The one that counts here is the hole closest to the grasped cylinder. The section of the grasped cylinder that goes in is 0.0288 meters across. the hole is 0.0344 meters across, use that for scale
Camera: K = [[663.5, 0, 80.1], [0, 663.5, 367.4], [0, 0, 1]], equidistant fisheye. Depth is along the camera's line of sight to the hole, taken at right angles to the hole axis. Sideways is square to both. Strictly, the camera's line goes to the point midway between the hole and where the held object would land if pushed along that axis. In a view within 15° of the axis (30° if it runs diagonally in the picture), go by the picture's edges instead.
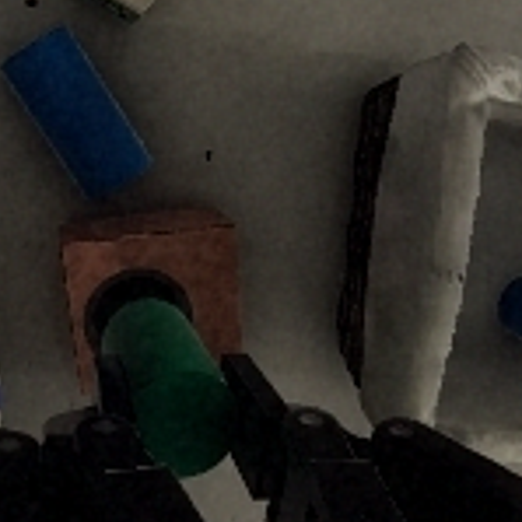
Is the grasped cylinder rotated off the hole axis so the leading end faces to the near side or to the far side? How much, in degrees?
2° to the far side

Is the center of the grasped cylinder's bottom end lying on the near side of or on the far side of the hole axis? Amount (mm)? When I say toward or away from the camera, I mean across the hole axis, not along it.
5.5 mm to the near side

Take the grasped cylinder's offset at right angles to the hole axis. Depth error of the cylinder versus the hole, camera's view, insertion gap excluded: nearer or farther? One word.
nearer

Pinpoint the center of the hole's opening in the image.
(138, 321)

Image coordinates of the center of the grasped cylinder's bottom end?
(147, 341)

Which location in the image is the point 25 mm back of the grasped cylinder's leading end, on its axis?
(159, 372)

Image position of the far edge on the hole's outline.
(153, 361)

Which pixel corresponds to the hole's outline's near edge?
(122, 279)

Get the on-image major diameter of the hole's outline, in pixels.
93

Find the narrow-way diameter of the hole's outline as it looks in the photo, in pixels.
87

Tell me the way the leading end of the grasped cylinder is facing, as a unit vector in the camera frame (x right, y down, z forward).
[-0.05, -0.38, 0.92]

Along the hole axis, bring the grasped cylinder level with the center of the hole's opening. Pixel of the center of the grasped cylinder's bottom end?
(134, 308)
